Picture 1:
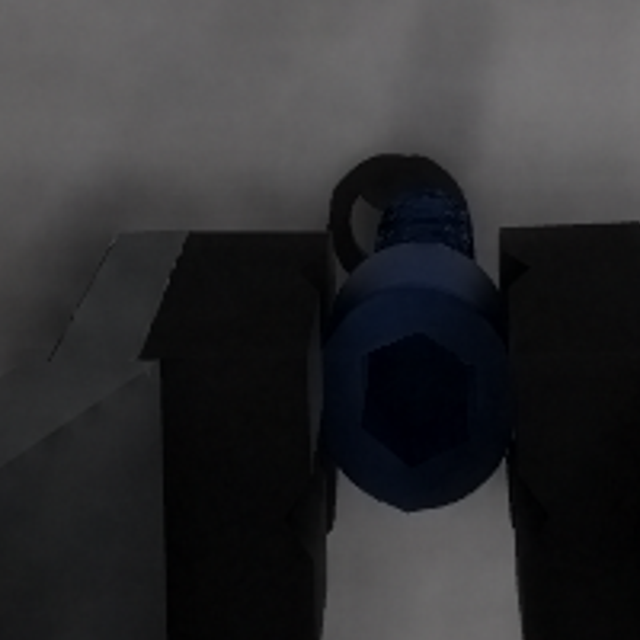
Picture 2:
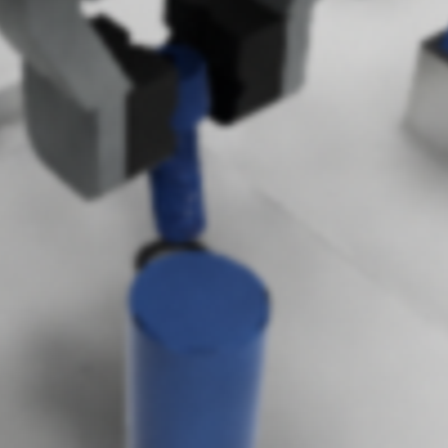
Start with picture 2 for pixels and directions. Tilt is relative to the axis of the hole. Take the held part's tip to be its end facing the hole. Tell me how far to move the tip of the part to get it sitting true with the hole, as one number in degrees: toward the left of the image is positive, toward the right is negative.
10°

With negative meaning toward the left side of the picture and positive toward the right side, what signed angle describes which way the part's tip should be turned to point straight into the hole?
-10°

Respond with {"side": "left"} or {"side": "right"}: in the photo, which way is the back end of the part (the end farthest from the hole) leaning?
{"side": "left"}

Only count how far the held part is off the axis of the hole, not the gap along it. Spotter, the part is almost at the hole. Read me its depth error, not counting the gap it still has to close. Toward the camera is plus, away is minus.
-2.7 mm

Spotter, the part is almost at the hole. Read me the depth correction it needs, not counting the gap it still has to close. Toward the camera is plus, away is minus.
+2.7 mm

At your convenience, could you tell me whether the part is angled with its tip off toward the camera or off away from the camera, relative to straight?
Toward

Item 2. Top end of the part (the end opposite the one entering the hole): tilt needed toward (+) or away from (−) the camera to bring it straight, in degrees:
6°

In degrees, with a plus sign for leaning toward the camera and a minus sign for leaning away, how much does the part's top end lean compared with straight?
-6°
